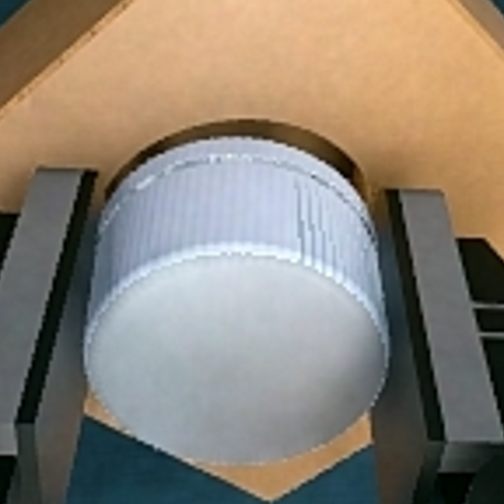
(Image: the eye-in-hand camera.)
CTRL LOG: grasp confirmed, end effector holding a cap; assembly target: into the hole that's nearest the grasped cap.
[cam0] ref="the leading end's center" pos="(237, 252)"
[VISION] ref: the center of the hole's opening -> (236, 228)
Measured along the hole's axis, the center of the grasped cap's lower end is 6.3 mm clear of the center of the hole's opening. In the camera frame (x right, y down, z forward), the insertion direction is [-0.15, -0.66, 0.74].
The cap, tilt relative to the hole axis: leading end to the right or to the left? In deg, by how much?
right, 6.3°
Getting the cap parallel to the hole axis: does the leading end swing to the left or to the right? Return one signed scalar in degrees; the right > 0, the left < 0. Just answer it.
-6.3
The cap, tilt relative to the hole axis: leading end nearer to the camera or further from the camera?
further
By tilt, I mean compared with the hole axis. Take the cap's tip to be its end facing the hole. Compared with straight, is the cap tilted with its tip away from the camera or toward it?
It's tilted with its tip away from the camera.
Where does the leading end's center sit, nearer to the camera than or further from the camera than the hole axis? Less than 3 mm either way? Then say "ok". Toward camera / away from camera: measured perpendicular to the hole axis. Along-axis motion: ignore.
ok
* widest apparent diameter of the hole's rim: 279 px
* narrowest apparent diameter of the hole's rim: 197 px
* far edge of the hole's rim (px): (248, 317)
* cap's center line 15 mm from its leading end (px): (233, 345)
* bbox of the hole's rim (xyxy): [95, 119, 372, 318]
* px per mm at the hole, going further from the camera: 5.8
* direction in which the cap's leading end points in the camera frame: [-0.03, -0.56, 0.83]
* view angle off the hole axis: 45.1°
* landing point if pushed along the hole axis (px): (232, 215)
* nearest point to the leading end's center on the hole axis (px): (241, 266)
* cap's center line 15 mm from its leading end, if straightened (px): (251, 356)
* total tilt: 9.9°
